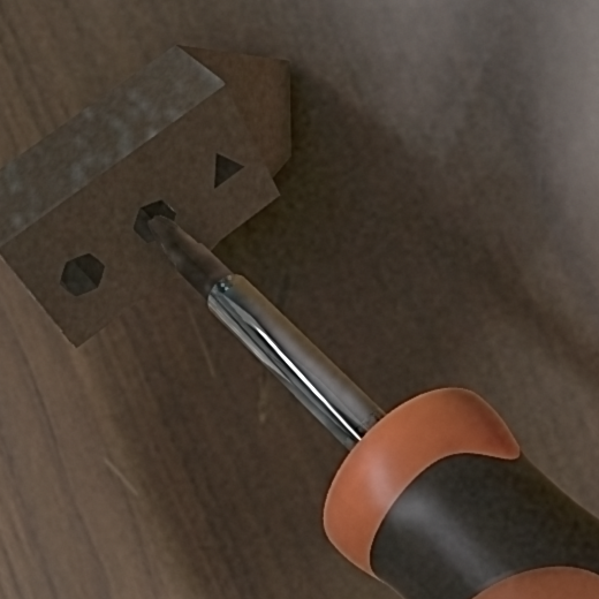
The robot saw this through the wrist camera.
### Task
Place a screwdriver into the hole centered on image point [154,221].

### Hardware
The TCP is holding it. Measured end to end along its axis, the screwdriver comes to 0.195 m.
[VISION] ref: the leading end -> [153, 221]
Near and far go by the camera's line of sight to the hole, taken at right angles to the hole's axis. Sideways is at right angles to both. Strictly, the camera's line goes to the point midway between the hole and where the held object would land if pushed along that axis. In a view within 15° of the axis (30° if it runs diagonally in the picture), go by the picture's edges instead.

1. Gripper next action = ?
Swing the screwdriver's rear end 6° toward the camera, pivoting on its leading end. Shift the screwdriver 7 mm away from the camera. Then push it straight in.
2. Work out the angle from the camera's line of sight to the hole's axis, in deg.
39°
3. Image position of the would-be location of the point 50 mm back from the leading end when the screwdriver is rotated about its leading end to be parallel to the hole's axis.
[299, 361]
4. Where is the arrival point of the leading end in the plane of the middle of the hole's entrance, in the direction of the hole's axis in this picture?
[133, 202]
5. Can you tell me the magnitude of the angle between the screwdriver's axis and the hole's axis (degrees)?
7°
